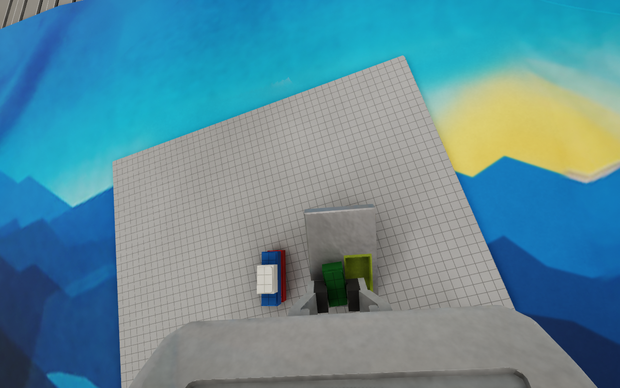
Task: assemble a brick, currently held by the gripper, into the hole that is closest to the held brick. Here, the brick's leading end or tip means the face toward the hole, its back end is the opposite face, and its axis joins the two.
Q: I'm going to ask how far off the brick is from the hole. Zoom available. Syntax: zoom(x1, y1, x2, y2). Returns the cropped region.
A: zoom(280, 220, 410, 350)
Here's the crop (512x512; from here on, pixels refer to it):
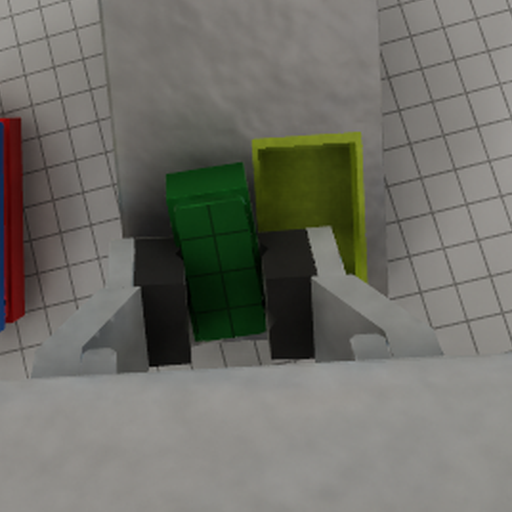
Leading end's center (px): (217, 238)
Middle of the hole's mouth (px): (311, 224)
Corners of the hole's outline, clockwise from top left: (258, 148), (355, 141), (362, 298), (268, 303)
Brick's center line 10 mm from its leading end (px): (220, 267)
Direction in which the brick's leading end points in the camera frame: [0.04, -0.22, 0.97]
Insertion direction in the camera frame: [0.04, -0.23, 0.97]
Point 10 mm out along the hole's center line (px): (319, 253)
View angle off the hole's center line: 33°
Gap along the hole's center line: 1.5 mm
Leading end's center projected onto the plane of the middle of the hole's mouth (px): (217, 233)
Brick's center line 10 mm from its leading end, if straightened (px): (220, 267)
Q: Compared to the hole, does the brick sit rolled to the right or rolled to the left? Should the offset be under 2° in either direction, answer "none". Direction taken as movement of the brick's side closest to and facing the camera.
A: Left
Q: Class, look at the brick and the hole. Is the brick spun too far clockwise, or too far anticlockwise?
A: anticlockwise
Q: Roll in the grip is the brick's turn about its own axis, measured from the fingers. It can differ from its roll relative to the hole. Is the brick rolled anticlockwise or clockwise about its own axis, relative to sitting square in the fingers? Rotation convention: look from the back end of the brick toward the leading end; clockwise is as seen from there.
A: Anticlockwise
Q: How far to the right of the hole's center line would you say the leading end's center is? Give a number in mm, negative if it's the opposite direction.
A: -19.1
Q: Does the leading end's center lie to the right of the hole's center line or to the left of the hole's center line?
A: Left
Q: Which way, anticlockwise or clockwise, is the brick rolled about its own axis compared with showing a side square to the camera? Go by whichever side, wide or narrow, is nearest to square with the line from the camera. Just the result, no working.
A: Anticlockwise
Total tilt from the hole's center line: 0°
